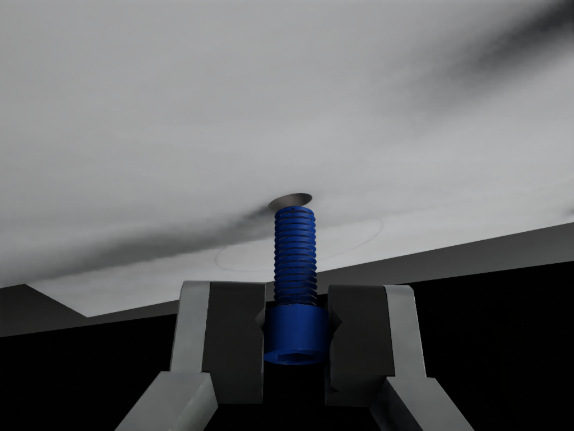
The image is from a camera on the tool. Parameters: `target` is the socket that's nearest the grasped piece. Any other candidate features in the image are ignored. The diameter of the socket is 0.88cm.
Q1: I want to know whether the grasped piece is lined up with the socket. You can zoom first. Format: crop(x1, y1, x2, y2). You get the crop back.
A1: crop(160, 150, 390, 380)
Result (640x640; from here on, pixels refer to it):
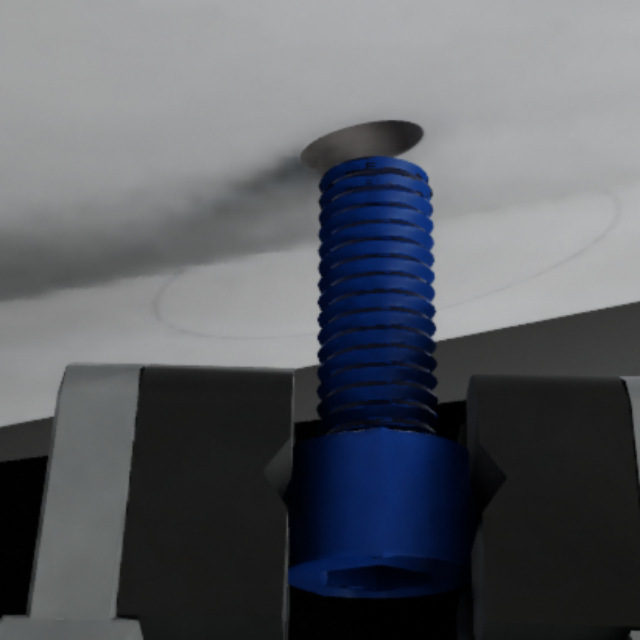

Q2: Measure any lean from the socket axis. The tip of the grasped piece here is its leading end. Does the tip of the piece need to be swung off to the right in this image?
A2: No.

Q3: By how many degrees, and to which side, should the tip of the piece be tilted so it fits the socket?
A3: 11° to the left

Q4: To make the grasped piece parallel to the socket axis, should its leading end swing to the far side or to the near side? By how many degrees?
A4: Near side, 9°

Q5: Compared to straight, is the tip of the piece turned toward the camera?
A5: No

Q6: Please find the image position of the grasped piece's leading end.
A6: (375, 182)

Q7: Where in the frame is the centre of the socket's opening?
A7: (362, 147)

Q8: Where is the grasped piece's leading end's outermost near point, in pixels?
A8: (371, 156)

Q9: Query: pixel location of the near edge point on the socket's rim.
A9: (357, 126)

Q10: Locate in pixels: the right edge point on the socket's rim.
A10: (422, 133)

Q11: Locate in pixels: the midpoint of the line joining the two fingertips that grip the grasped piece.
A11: (379, 392)

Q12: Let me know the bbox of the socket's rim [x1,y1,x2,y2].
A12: [301, 122, 422, 171]

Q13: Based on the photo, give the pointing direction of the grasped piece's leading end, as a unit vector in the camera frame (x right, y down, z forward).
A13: [0.00, -0.89, 0.45]

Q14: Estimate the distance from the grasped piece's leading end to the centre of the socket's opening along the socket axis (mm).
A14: 2.9 mm

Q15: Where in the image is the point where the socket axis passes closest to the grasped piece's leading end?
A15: (370, 184)

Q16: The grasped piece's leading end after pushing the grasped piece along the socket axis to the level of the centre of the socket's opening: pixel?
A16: (367, 145)

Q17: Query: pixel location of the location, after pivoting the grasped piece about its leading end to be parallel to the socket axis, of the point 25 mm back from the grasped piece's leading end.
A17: (454, 528)
